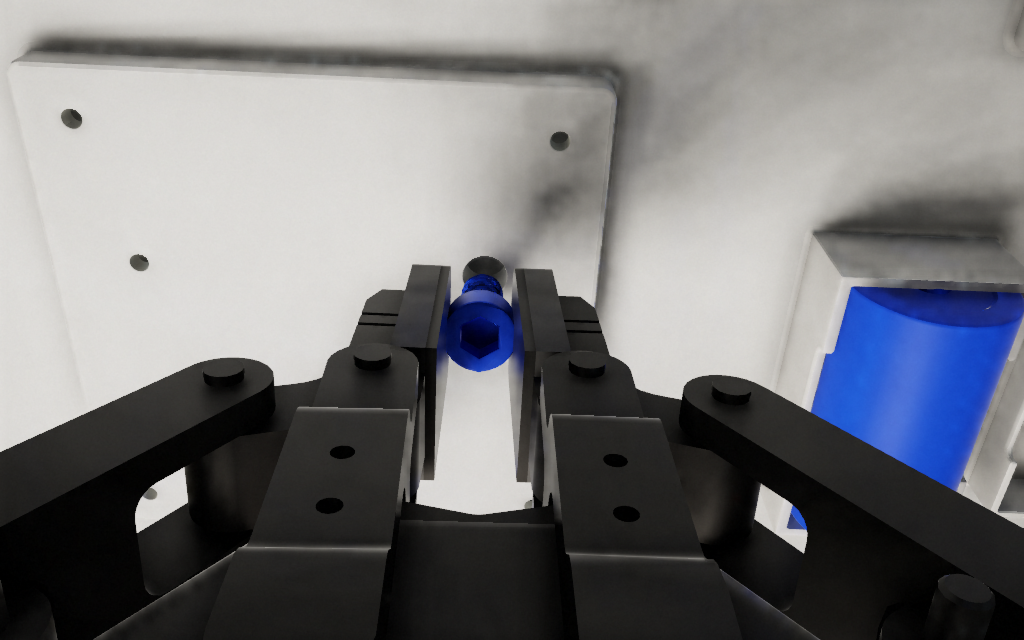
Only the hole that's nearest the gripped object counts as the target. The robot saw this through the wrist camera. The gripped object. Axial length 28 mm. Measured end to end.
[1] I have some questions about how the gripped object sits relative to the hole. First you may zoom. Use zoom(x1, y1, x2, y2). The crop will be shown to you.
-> zoom(390, 210, 580, 400)
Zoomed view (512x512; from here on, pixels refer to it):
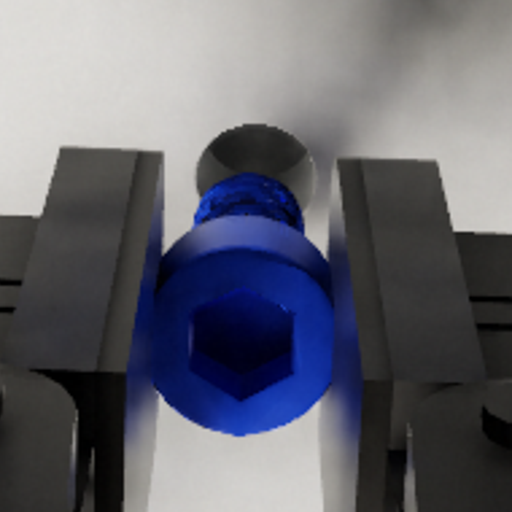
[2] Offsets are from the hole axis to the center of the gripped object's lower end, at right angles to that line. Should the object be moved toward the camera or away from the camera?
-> toward the camera
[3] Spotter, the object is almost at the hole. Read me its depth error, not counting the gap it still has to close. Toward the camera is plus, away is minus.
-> -2.2 mm
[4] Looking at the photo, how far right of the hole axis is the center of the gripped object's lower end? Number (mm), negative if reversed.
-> -0.3
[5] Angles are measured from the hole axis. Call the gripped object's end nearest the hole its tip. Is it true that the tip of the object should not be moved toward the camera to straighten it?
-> No
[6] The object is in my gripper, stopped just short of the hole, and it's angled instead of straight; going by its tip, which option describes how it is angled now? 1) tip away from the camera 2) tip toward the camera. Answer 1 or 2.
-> 1
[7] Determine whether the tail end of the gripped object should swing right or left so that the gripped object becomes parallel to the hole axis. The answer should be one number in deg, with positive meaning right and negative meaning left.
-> 0
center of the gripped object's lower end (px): (248, 224)
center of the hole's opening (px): (256, 179)
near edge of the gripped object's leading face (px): (251, 170)
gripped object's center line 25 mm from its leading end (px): (242, 328)
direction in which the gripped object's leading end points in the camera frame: [-0.01, -0.30, 0.95]
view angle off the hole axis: 28 degrees
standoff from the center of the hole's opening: 3.1 mm
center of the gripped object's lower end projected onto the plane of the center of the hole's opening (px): (250, 204)
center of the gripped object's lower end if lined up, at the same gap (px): (254, 198)
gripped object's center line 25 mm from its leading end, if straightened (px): (238, 406)
